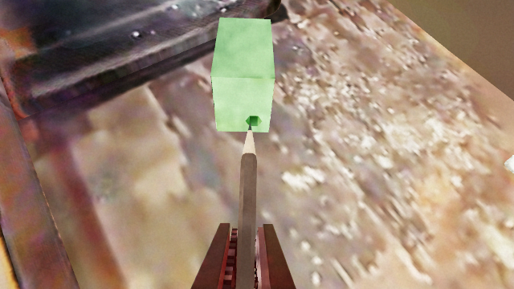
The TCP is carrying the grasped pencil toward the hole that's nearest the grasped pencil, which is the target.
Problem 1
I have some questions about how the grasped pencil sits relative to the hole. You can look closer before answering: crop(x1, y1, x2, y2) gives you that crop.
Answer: crop(210, 80, 310, 180)
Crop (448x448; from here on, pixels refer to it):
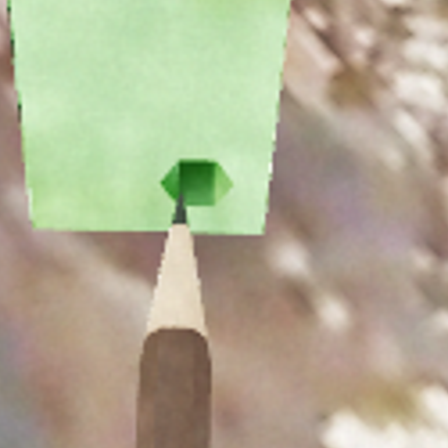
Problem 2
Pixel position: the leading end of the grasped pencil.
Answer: (180,194)
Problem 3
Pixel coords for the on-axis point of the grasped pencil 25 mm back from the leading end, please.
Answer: (173,423)
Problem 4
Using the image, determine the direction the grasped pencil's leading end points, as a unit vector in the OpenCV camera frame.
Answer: [0.02, -0.92, 0.40]
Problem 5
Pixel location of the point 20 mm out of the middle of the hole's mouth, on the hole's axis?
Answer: (196,333)
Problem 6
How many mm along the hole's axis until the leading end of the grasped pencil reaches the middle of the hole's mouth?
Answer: 3 mm
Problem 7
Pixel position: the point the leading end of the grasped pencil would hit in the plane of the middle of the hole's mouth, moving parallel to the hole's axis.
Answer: (181,171)
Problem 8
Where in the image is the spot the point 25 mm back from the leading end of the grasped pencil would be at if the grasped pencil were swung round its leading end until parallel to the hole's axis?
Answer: (178,394)
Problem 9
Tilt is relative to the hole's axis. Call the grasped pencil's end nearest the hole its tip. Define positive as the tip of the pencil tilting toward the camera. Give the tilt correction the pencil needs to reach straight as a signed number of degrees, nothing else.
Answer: -15
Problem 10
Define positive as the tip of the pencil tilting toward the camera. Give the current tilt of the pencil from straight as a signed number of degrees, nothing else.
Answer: 15
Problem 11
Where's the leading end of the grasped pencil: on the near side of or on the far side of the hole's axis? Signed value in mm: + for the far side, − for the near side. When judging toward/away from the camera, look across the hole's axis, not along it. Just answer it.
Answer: -2
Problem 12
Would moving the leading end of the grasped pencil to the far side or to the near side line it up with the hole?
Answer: Far side
